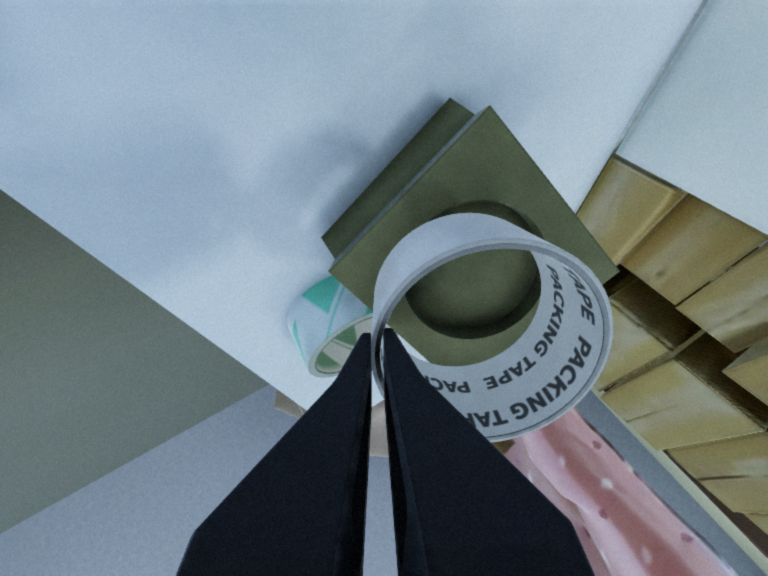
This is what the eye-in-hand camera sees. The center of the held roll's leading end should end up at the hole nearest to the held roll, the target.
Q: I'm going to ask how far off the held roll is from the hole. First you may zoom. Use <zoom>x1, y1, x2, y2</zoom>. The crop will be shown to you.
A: <zoom>310, 110, 660, 460</zoom>
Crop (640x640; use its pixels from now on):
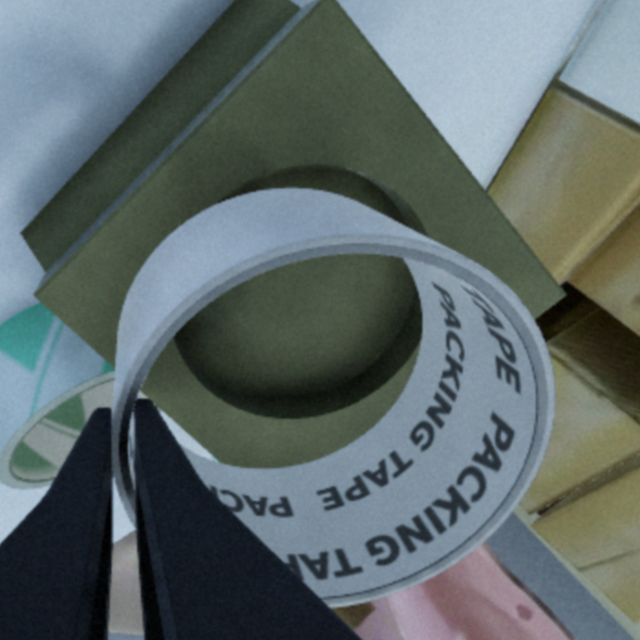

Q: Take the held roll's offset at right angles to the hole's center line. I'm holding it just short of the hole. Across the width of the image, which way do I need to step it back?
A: To the right.

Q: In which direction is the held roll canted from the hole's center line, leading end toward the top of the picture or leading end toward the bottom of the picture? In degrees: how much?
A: up, 2°

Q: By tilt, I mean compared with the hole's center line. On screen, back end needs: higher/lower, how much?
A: Higher, 2°

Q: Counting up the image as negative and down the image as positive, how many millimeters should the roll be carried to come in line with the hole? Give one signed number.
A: -2 mm

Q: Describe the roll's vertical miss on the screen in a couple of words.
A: Too far down
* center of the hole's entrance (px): (301, 301)
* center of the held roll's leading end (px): (274, 347)
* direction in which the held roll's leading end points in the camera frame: [0.00, -0.38, 0.92]
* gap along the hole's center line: 34 mm
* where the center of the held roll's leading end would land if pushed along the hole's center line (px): (250, 307)
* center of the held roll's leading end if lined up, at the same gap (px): (336, 341)
